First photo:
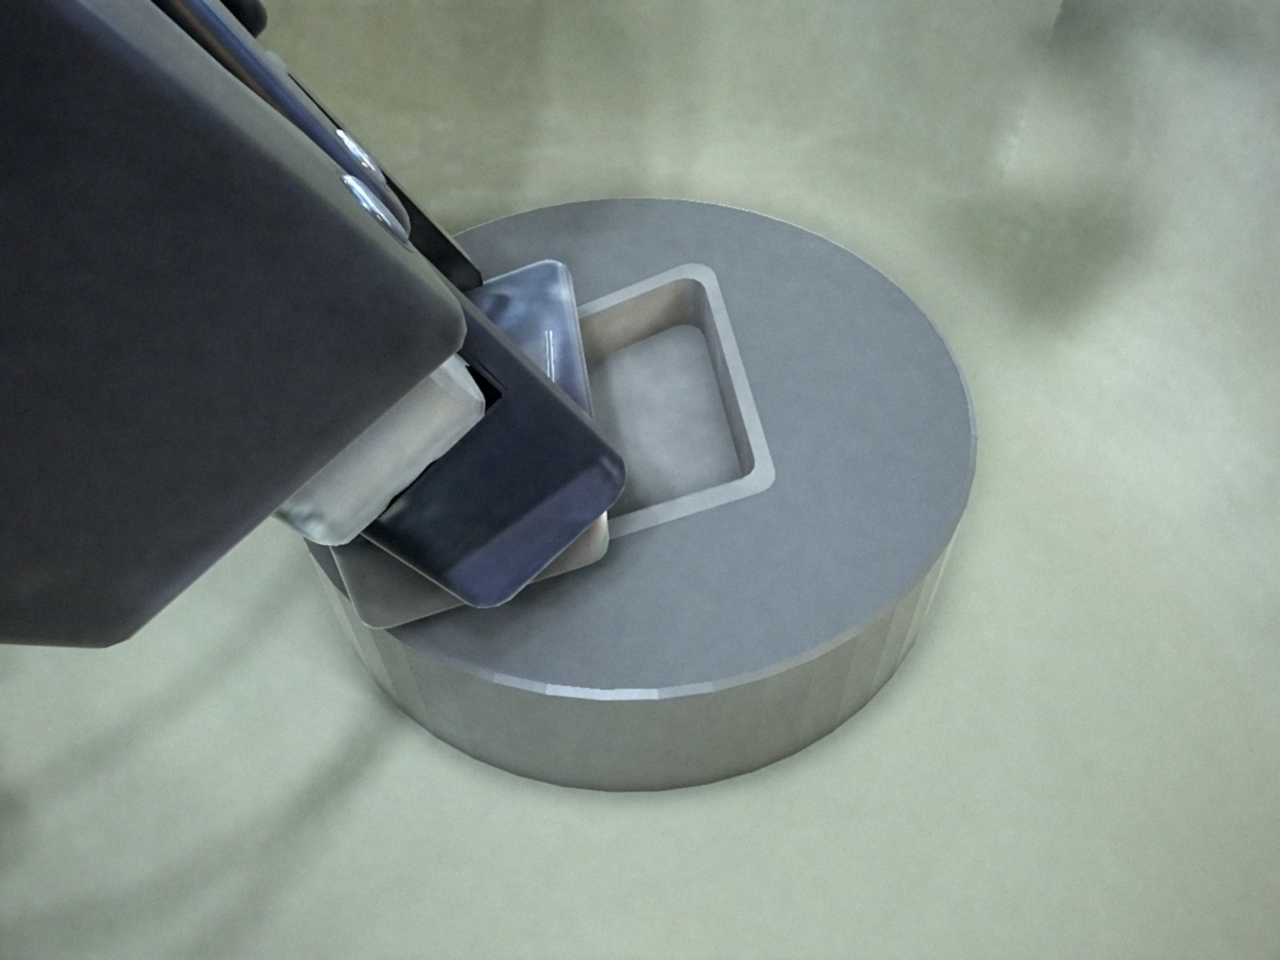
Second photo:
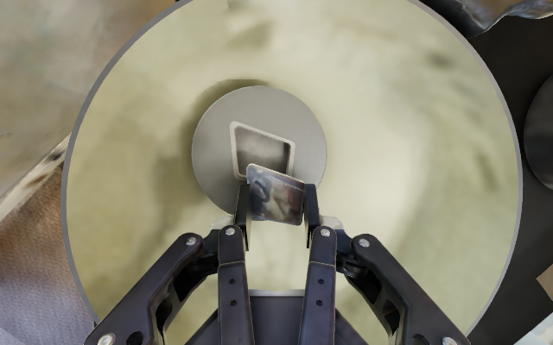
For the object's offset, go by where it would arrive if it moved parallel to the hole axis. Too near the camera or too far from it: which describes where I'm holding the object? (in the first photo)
Too near the camera.
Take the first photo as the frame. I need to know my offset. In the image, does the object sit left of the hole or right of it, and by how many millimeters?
Left of it, 20.9 mm
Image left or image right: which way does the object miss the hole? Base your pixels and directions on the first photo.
Image left
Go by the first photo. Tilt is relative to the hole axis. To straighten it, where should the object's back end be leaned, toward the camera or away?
It should be leaned toward the camera.
